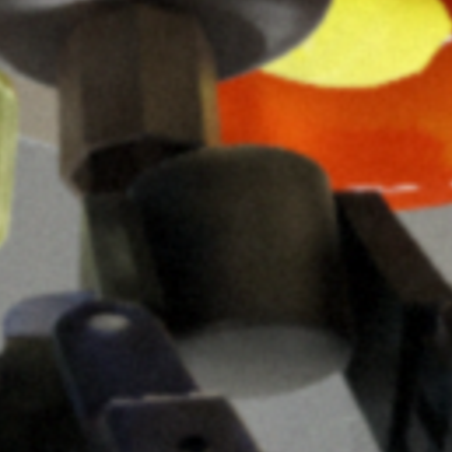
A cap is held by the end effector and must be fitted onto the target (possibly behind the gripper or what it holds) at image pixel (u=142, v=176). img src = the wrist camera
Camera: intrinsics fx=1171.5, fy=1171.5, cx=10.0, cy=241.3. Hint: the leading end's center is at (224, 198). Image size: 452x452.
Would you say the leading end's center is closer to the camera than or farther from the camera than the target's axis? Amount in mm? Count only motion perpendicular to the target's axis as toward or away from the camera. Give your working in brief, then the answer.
Leading end at (224, 198), target at (142, 176)
Gap along the axis ≈ 7.8 mm
Pushed straight on, it lands at (219, 152)
Its miss has a component of 17.6 px closer to the camera
Scale that way ≈ 3.38 px/mm
Offset = 17.6 / 3.38 = 5.2 mm
Final answer: 5.2 mm closer
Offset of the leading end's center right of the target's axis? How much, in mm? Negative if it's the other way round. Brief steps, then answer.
Leading end at (224, 198), target at (142, 176)
Gap along the axis ≈ 7.8 mm
Pushed straight on, it lands at (219, 152)
Its miss has a component of 79.5 px right
Scale that way ≈ 6.68 px/mm
Offset = 79.5 / 6.68 = 11.9 mm
Final answer: 11.9
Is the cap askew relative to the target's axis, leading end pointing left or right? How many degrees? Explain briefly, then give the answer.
Leading end at (224, 198)
20 mm back along its center line: (238, 324)
If it were straight, that would be at (236, 324)
The difference has a component of 2.0 px right
At about 7.38 px/mm, that's 2.0 / 7.38 = 0.3 mm
Its rear end leans asin(0.3 / 20) = 1° that way, so its leading end points left
Final answer: 1° left
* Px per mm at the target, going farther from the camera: 3.3
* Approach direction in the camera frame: [0.00, -0.89, 0.46]
